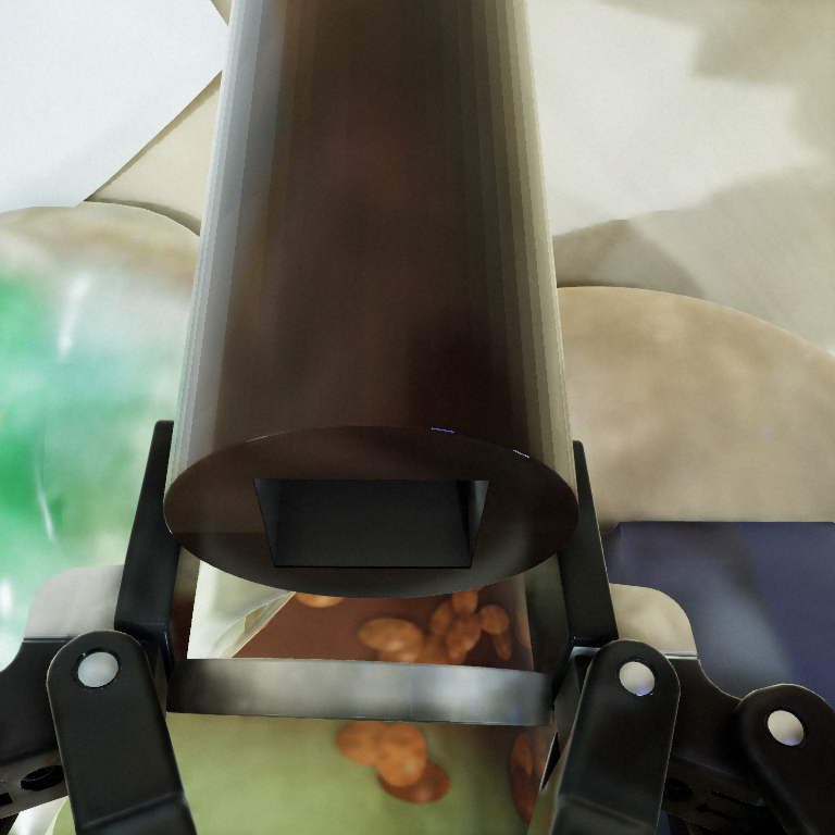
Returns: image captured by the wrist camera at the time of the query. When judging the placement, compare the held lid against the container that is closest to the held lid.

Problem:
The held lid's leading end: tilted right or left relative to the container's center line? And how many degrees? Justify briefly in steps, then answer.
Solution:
Leading end at (362, 669)
10 mm back along its center line: (358, 740)
If it were straight, that would be at (360, 738)
The difference has a component of 2.1 px left
At about 6.87 px/mm, that's 2.1 / 6.87 = 0.3 mm
Its tail end leans asin(0.3 / 10) = 2° that way, so its leading end points right
So: 2° right
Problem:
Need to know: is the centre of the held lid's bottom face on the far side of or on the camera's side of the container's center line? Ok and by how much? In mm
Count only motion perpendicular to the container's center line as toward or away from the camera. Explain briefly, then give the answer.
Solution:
Leading end at (362, 669), container at (372, 528)
Gap along the axis ≈ 11.3 mm
Pushed straight on, it lands at (363, 597)
Its miss has a component of 69.1 px away from the camera
Scale that way ≈ 2.61 px/mm
Offset = 69.1 / 2.61 = 26.5 mm
So: 26.5 mm to the far side
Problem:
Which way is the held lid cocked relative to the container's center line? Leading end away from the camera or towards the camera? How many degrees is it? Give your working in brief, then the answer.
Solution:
If it were straight, the held lid would be seen about 74° from end-on
It's seen about 88° from end-on
Its tail end leans 88 - 74 = 14° away from the camera, so its leading end points towards the camera
So: 14° towards
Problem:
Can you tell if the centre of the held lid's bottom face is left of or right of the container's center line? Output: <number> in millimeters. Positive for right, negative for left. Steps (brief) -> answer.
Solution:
Leading end at (362, 669), container at (372, 528)
Gap along the axis ≈ 11.3 mm
Pushed straight on, it lands at (363, 597)
Its miss has a component of 7.6 px left
Scale that way ≈ 6.95 px/mm
Offset = 7.6 / 6.95 = 1.1 mm
So: -1.1
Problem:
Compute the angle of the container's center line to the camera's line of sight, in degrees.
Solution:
66
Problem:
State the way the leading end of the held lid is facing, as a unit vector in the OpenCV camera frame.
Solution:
[0.03, -0.96, 0.29]
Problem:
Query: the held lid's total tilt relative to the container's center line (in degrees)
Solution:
14
